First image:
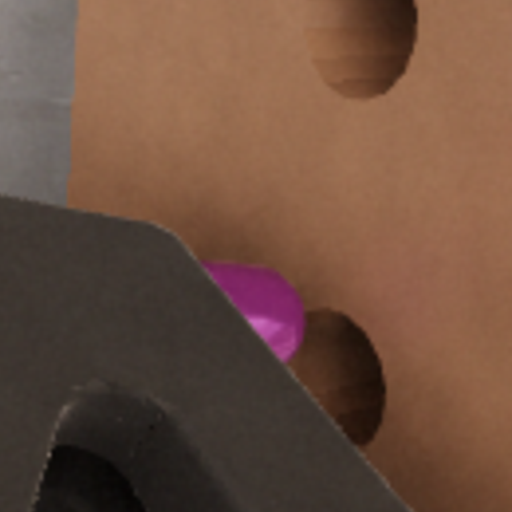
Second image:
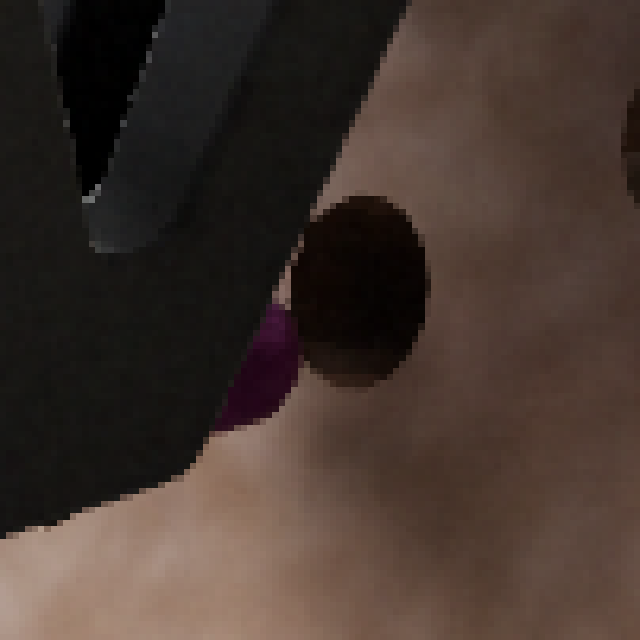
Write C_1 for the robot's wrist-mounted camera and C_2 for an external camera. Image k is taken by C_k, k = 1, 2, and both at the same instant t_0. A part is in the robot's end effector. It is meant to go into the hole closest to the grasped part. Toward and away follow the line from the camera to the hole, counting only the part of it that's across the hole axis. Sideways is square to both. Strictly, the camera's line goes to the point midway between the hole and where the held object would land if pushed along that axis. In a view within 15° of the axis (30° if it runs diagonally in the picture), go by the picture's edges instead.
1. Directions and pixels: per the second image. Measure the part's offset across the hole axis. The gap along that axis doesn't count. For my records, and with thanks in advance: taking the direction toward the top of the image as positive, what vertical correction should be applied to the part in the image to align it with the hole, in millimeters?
+3.3 mm
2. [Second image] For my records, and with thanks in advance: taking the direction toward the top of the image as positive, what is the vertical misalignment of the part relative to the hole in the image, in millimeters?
-3.3 mm
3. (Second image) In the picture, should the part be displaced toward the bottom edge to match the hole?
No
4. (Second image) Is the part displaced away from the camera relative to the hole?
Yes
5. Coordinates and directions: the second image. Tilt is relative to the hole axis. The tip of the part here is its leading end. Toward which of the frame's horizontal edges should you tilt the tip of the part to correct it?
Toward the bottom edge
